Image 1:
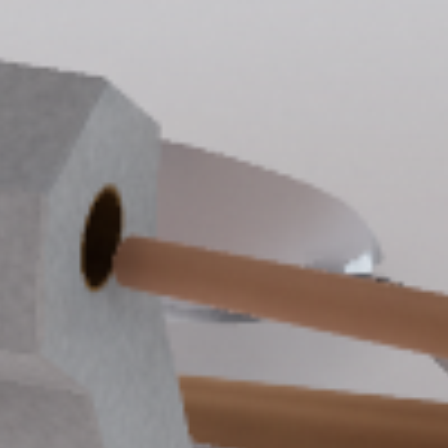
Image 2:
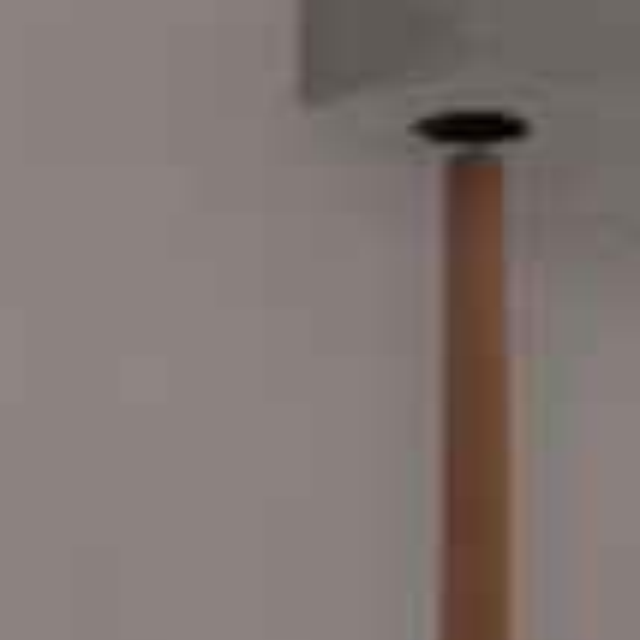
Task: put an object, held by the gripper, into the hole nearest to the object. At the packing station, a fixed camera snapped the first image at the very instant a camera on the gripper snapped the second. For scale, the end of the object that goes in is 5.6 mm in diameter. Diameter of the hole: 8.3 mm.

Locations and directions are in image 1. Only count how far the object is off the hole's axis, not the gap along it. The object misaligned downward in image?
Yes

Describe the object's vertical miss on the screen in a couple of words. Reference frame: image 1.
Too far down

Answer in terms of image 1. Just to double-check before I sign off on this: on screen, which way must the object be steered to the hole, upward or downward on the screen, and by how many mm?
Upward, 1 mm

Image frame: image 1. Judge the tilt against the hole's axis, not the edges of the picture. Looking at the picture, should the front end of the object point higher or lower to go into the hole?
lower

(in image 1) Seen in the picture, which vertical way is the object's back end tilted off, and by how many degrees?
Down, 2°
